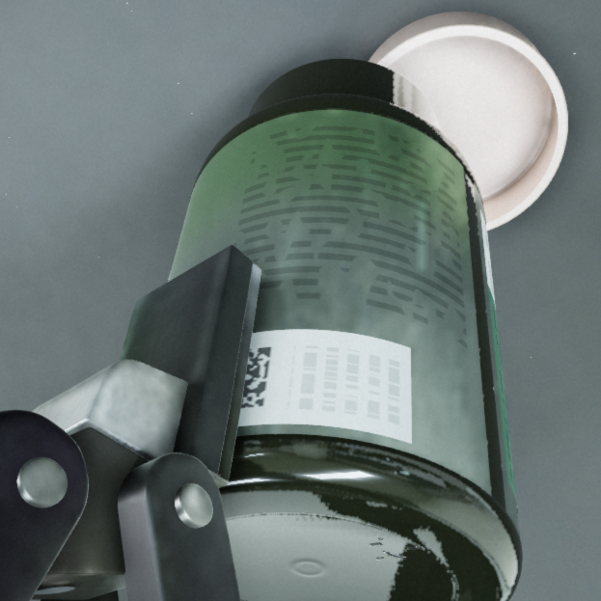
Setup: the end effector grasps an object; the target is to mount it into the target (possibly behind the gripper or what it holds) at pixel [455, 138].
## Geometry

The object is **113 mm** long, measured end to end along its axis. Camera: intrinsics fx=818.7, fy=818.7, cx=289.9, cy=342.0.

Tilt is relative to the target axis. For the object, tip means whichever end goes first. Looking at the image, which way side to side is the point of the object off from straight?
Right

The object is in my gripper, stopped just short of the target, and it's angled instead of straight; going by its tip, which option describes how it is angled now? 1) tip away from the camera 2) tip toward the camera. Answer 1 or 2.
2

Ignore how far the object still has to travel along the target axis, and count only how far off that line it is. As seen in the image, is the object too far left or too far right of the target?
Too far left

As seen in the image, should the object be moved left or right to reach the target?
Right

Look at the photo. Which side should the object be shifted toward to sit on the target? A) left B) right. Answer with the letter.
B
